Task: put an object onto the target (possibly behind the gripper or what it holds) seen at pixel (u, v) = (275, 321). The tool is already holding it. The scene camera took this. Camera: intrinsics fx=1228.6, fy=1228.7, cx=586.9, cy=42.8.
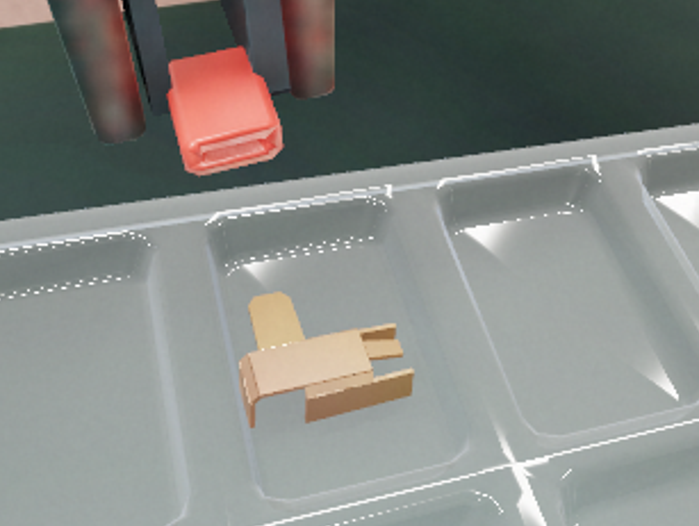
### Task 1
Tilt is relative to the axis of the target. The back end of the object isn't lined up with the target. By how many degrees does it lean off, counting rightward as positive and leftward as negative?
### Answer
-6°

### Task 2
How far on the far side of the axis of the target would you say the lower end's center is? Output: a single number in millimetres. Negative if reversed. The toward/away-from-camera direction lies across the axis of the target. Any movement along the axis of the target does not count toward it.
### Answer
-1

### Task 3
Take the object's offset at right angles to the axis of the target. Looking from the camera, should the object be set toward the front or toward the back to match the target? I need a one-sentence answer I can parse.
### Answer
It should be set toward the back.

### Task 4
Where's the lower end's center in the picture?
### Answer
(224, 126)

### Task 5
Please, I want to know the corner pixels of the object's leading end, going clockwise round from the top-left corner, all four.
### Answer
(166, 97), (256, 77), (285, 157), (188, 181)

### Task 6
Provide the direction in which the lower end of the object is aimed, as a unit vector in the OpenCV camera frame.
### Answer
[-0.06, 0.78, 0.62]

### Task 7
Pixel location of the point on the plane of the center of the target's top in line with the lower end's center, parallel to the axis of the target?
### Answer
(230, 331)
